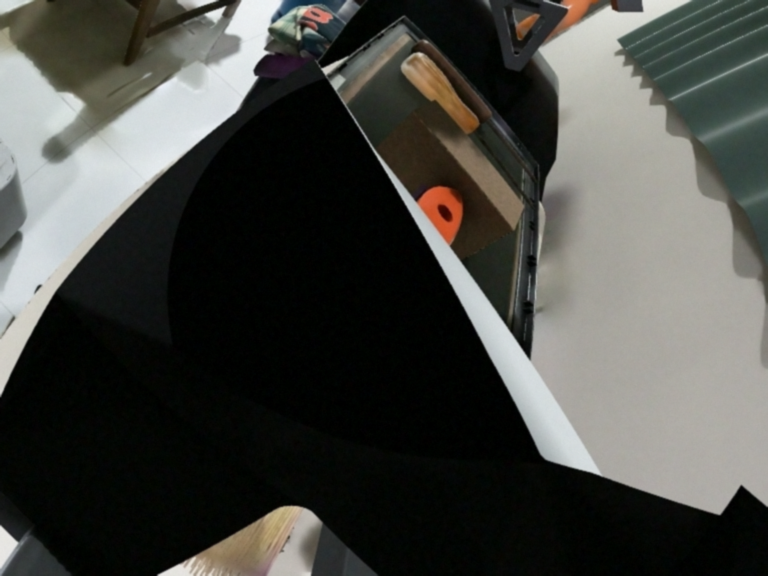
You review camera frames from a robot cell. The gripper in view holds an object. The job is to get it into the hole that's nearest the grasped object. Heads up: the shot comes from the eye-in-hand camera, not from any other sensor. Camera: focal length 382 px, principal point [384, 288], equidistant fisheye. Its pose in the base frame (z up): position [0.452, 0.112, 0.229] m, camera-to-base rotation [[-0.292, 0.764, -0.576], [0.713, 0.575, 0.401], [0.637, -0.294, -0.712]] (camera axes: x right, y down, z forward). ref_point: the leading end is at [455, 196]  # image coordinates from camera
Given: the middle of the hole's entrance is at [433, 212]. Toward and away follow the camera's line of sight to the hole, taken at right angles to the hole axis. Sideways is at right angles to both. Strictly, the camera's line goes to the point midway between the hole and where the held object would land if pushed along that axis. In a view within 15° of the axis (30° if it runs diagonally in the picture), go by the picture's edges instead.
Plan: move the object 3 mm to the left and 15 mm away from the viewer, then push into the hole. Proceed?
Yes. It's already straight, so go ahead.

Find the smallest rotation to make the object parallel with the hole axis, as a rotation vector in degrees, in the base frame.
[0, -1, 1]

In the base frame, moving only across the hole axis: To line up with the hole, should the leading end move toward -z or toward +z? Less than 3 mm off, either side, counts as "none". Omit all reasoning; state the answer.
-z

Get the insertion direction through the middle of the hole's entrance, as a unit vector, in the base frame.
[-0.97, 0.26, 0.00]

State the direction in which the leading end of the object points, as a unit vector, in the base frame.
[-0.96, 0.28, 0.02]

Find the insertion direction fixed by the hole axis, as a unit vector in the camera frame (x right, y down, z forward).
[0.47, -0.59, 0.66]

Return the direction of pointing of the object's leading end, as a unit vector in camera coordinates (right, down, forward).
[0.49, -0.58, 0.65]

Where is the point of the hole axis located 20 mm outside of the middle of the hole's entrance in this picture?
[417, 231]

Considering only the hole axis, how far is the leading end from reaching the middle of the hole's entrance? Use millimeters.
0 mm

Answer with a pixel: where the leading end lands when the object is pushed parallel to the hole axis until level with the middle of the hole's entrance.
[455, 196]
